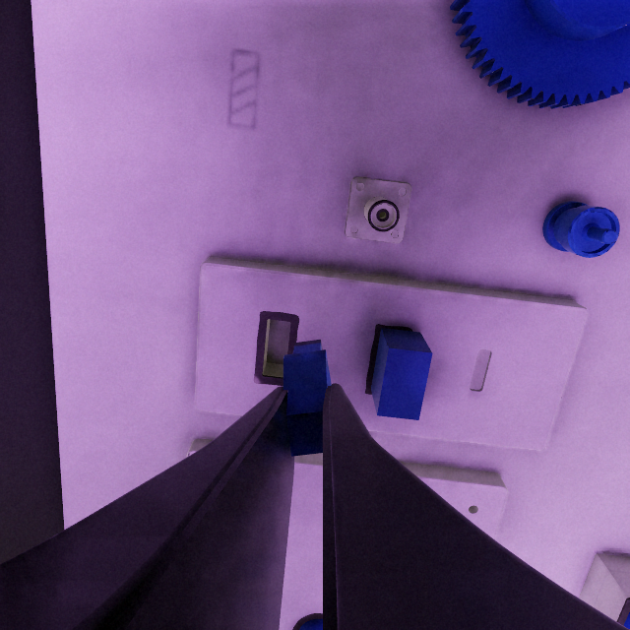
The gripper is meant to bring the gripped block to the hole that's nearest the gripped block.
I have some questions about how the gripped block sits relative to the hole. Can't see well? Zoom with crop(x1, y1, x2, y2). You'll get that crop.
crop(190, 240, 400, 450)
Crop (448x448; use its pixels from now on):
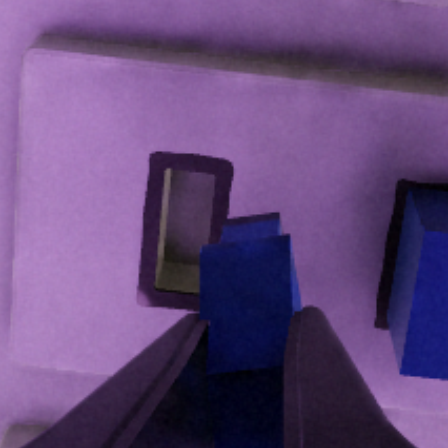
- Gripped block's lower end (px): [264, 286]
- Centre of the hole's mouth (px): [184, 233]
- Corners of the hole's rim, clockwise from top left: [164, 167], [216, 174], [203, 296], [153, 290]
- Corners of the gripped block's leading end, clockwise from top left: [223, 218], [279, 211], [302, 349], [249, 356]
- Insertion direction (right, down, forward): [0.03, -0.31, 0.95]
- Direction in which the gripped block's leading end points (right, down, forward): [0.03, -0.34, 0.94]
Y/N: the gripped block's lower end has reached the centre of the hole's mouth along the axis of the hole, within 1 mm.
No
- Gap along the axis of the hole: 26.5 mm
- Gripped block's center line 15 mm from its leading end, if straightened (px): [259, 347]
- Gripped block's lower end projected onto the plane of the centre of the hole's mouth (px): [269, 207]
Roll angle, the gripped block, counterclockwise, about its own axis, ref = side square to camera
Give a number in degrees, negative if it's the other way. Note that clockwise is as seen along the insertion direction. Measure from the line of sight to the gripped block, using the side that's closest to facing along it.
13
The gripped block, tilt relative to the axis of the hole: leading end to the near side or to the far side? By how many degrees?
2° to the near side
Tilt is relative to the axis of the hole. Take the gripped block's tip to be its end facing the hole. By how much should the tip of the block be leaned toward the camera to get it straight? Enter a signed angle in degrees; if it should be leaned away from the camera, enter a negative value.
-2°
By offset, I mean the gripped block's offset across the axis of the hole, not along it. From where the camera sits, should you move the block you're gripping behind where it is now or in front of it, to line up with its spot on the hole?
Behind
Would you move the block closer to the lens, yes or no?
No
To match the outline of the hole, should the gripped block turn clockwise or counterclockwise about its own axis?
Clockwise
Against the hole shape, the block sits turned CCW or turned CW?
CCW
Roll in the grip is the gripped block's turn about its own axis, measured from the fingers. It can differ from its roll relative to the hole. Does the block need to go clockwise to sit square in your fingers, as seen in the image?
Yes
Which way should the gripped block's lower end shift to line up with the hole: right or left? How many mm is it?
11.5 mm left
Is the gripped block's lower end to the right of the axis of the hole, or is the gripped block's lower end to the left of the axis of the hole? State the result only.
Right
